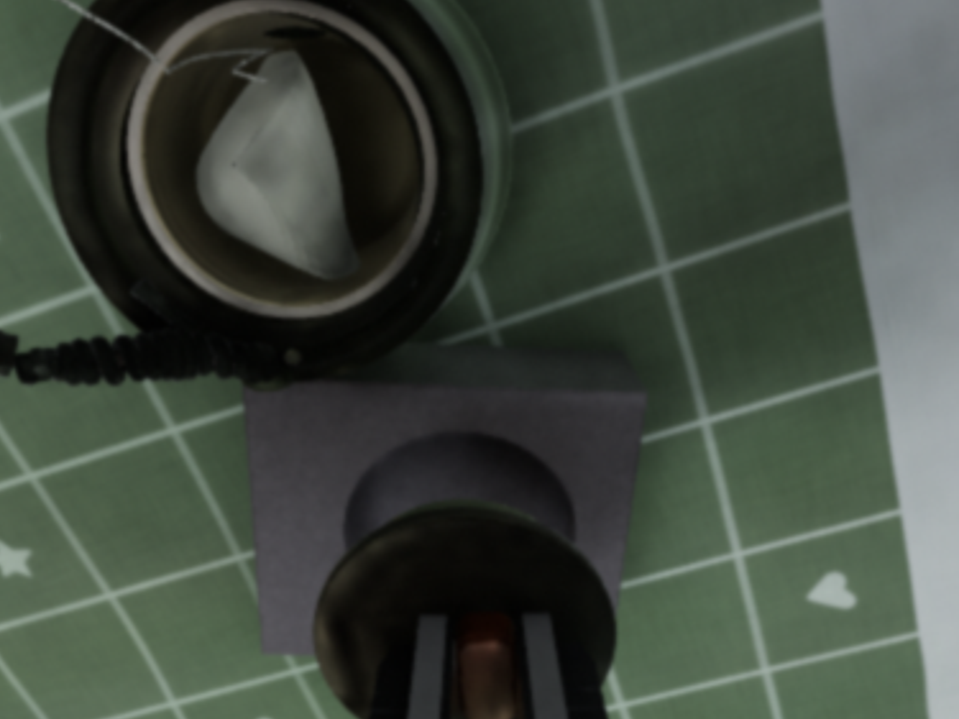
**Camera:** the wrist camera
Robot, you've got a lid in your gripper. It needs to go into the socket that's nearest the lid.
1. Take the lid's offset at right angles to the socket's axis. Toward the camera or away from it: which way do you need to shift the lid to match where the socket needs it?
Away
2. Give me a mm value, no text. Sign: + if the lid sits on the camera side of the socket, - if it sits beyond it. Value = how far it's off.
7.8
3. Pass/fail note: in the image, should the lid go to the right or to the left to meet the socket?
To the left
